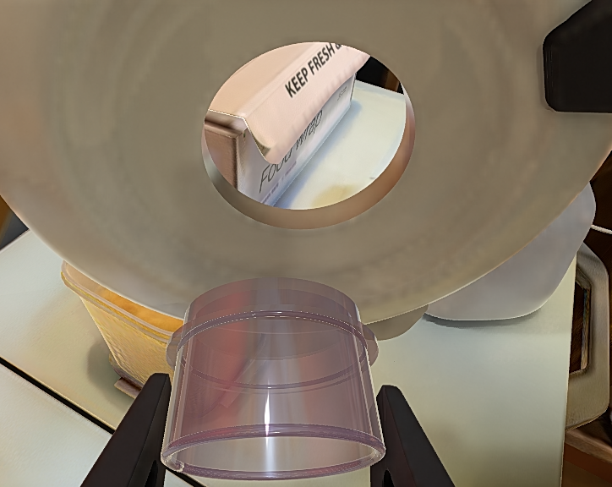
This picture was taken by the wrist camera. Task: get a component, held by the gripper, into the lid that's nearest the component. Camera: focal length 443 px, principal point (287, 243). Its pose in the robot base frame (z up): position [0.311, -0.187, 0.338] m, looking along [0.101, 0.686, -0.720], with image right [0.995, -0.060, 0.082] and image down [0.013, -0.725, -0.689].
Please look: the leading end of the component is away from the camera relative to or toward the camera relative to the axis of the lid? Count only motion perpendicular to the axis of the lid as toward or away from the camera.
Away
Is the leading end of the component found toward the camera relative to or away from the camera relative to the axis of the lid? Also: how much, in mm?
Away, 33.0 mm
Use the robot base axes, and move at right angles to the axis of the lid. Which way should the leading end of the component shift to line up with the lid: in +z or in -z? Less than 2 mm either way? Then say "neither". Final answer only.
+z
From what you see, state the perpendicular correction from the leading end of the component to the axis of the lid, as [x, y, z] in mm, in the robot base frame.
[6.5, 1.3, 34.3]
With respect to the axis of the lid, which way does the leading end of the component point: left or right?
Right
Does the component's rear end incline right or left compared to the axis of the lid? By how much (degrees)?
Left, 3 degrees
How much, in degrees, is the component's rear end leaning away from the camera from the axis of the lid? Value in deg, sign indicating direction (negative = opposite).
9
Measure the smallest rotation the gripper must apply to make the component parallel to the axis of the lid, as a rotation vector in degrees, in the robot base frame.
[-9, 0, 1]
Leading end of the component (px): (272, 323)
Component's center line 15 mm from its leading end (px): (273, 387)
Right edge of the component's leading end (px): (359, 318)
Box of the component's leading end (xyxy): [184, 277, 359, 356]
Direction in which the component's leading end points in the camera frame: [-0.03, -0.80, 0.60]
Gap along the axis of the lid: 13.1 mm
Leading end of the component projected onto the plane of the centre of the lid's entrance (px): (270, 280)
